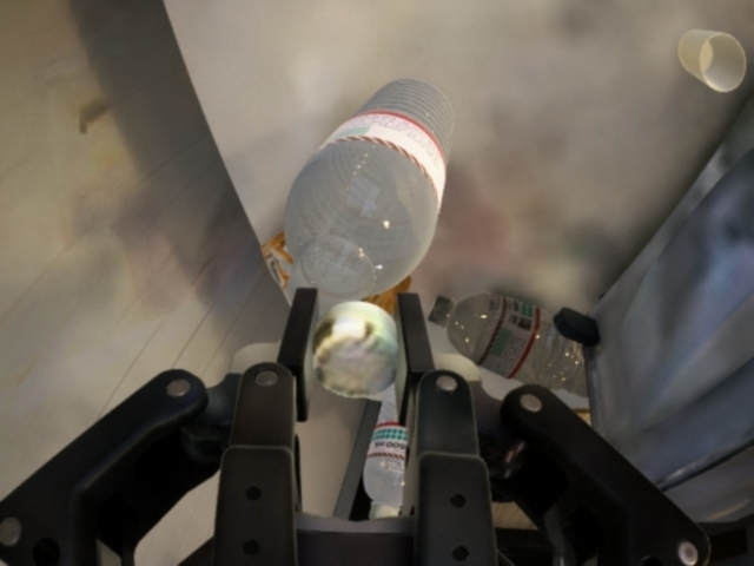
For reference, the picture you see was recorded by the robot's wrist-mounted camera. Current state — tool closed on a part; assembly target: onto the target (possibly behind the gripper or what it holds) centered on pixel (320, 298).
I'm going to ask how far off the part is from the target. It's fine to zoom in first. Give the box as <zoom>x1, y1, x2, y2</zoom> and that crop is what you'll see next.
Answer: <zoom>230, 170, 470, 410</zoom>
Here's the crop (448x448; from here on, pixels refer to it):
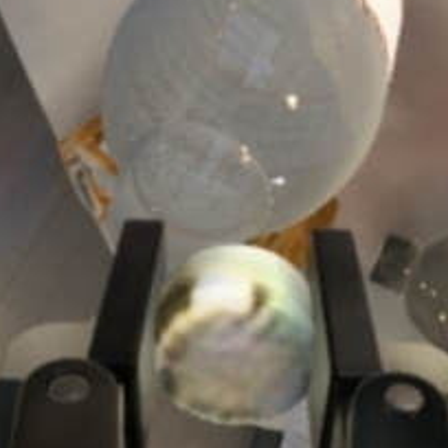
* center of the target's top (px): (168, 239)
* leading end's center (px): (236, 316)
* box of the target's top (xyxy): [105, 185, 235, 286]
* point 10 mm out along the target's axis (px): (148, 281)
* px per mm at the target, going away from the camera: 3.7
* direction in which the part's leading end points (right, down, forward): [-0.03, -0.40, 0.91]
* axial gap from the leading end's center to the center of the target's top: 8 mm
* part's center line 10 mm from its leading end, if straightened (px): (219, 362)
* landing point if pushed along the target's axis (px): (247, 282)
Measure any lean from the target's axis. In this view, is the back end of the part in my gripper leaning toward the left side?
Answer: No
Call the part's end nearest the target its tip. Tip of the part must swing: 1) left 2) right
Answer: 2
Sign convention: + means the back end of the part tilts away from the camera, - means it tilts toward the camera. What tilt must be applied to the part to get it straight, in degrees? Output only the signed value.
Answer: +23
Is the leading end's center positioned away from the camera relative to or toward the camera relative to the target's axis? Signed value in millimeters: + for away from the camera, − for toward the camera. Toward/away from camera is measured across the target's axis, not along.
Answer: 3
